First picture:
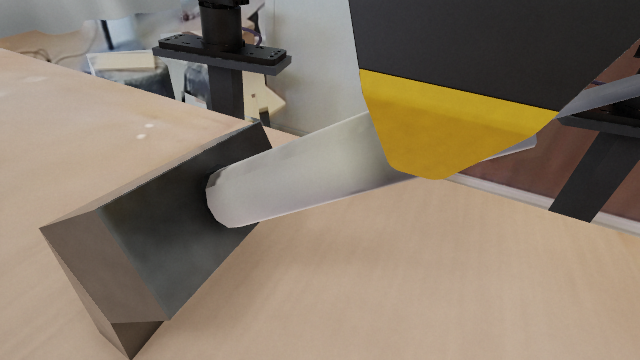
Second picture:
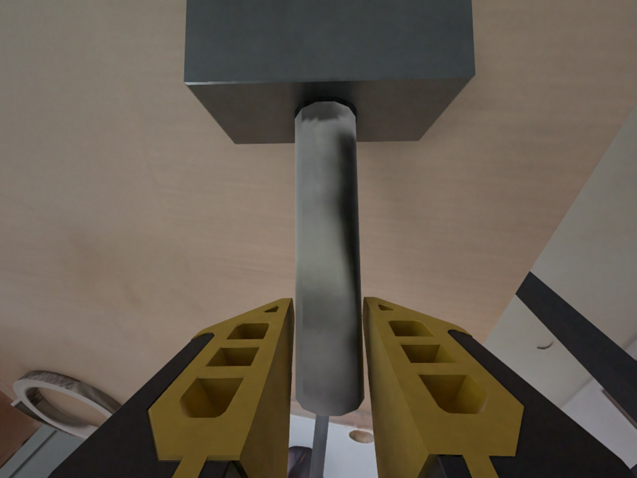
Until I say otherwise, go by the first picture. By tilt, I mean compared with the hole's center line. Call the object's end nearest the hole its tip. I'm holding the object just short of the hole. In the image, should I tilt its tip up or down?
Up
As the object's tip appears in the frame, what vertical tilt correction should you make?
Tip tilted up
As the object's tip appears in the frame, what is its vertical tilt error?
Tip tilted down
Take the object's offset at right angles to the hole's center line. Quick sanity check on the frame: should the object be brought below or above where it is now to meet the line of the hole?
Above
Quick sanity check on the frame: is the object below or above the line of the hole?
Below
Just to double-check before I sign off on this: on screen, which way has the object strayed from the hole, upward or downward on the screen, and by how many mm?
Downward, 1.6 mm
